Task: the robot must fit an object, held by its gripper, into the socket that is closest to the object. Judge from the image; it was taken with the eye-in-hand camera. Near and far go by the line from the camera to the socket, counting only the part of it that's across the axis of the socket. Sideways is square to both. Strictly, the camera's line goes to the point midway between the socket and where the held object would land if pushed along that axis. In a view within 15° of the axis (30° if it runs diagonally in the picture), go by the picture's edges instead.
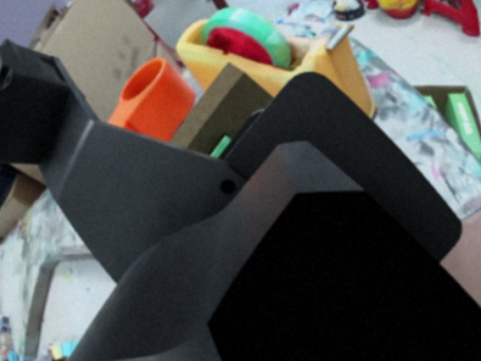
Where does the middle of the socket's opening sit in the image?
[224, 151]
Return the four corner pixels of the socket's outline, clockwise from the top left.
[223, 132], [244, 144], [225, 168], [203, 159]
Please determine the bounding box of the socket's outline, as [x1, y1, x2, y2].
[203, 132, 244, 168]
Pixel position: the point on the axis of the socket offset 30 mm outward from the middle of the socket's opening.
[248, 179]
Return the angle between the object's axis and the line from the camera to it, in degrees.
59°
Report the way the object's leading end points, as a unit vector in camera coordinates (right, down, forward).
[-0.68, -0.66, 0.32]
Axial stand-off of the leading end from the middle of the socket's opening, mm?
2.9 mm
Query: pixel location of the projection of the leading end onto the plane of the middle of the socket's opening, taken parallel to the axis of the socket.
[221, 148]
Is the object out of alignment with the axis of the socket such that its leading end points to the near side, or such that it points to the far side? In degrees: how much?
near side, 14°
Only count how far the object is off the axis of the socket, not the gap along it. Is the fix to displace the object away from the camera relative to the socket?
Yes
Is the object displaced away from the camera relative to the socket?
No
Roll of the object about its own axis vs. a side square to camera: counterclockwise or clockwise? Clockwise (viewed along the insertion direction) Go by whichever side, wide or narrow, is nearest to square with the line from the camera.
counterclockwise
